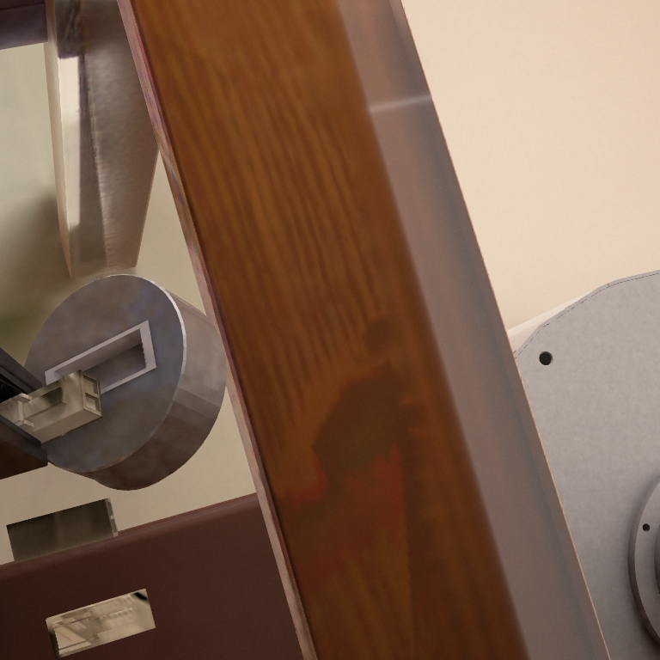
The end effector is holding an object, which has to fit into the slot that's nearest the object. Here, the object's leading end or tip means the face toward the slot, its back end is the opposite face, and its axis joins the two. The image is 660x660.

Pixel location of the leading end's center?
[57, 417]
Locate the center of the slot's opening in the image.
[98, 369]
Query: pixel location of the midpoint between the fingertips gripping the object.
[1, 434]
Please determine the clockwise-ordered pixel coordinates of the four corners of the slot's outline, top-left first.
[53, 371], [139, 328], [146, 367], [58, 410]
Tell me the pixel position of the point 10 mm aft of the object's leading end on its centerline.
[30, 406]
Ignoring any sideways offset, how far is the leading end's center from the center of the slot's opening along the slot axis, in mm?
9.8 mm
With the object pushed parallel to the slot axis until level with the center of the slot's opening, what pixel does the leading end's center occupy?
[82, 427]
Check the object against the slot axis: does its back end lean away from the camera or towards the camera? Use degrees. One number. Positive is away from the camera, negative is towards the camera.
0
